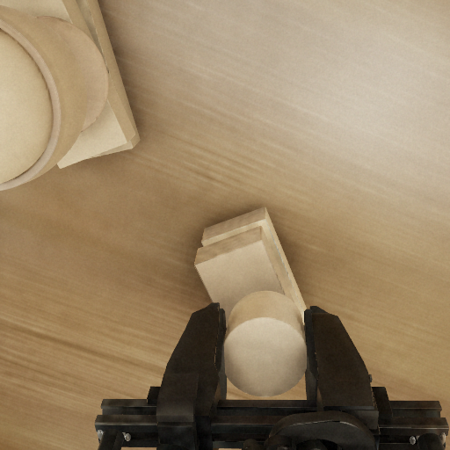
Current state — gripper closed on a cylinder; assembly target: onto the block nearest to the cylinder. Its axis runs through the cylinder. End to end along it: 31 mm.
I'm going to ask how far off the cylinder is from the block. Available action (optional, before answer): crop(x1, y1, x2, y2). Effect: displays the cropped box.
crop(140, 180, 410, 450)
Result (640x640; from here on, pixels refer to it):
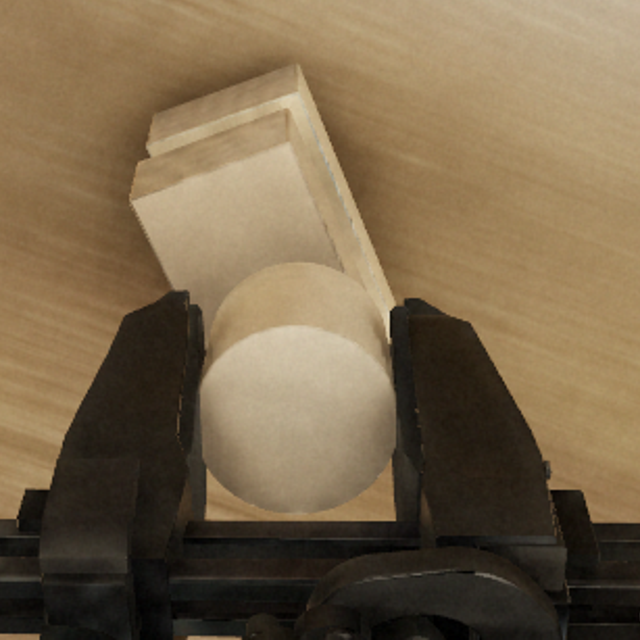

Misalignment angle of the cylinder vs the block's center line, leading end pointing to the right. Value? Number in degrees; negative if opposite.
1

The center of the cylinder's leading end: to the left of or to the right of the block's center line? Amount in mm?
4.2 mm right

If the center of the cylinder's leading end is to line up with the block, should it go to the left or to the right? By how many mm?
4.2 mm left

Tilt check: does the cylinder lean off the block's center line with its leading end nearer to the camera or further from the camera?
Further

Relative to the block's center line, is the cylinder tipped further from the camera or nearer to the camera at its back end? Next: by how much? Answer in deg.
14 degrees nearer

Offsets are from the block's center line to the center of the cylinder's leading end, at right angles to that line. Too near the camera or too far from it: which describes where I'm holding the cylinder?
Too near the camera.

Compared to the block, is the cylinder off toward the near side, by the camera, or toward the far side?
Toward the near side, 2.7 mm.

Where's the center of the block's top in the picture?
(273, 313)

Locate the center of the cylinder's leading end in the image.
(298, 343)

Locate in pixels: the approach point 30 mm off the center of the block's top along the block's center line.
(272, 419)

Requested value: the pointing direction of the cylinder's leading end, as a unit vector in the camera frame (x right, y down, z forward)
[0.08, -0.16, 0.98]

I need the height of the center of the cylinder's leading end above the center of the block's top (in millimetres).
13.5

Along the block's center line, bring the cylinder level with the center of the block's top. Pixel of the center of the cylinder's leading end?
(297, 300)

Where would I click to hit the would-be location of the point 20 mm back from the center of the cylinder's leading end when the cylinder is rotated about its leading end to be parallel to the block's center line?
(299, 418)
